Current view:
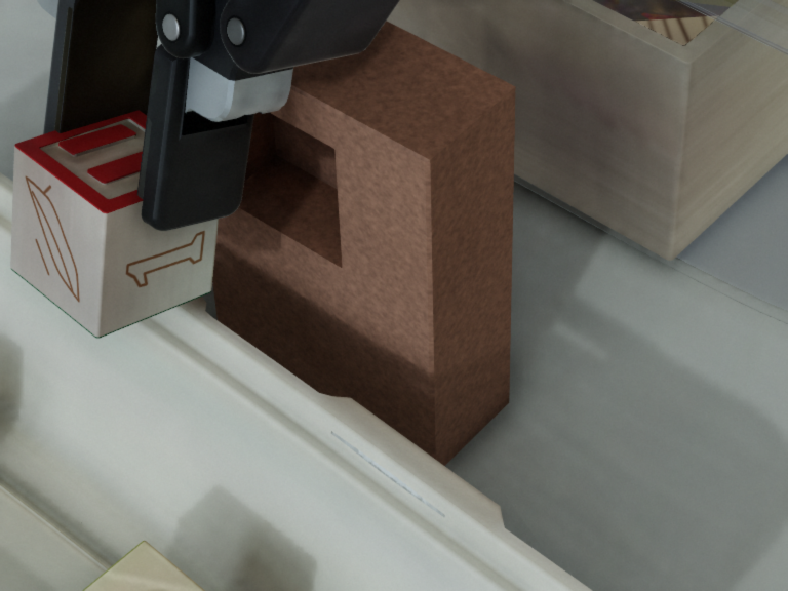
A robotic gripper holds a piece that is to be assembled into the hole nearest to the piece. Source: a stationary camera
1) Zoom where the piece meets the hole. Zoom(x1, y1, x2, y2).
zoom(0, 0, 490, 490)
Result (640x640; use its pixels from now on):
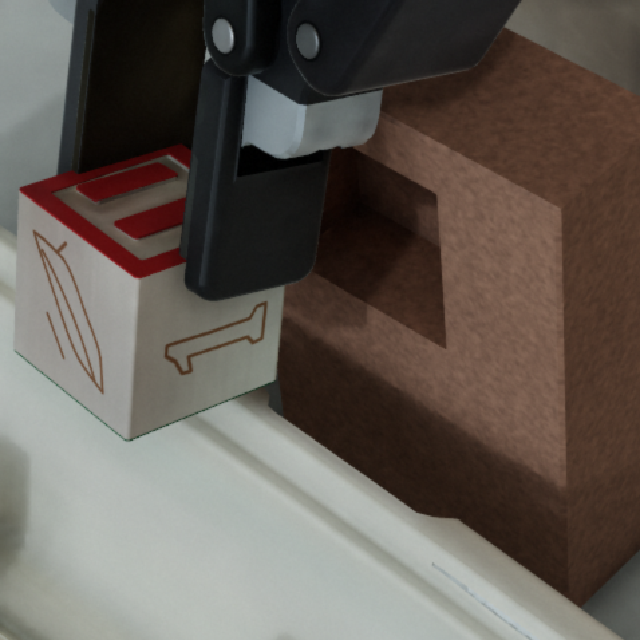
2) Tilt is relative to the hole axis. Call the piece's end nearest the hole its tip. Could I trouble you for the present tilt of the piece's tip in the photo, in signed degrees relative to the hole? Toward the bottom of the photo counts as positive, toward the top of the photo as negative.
+15°
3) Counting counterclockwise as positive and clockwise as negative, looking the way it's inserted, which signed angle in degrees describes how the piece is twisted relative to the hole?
2°
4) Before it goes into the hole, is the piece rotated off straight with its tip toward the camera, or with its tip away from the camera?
It's rotated with its tip away from the camera.
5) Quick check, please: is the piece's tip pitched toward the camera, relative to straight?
No
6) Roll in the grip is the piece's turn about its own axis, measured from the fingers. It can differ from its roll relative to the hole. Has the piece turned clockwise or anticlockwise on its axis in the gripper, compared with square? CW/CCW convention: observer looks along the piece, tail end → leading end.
Clockwise
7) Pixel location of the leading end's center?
(225, 259)
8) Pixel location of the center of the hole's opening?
(360, 228)
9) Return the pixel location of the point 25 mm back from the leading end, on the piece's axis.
(97, 306)
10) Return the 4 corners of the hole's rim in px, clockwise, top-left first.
(272, 103), (436, 194), (446, 350), (290, 258)
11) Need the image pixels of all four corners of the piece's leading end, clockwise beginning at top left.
(172, 136), (293, 221), (277, 381), (161, 294)
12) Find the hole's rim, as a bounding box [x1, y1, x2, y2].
[272, 103, 446, 350]
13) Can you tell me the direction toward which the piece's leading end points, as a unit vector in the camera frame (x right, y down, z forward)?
[0.72, -0.32, 0.62]
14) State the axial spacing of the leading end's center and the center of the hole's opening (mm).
22 mm
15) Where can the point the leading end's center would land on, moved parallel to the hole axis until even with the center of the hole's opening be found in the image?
(320, 183)
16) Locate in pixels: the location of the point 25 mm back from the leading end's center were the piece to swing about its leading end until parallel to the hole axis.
(113, 348)
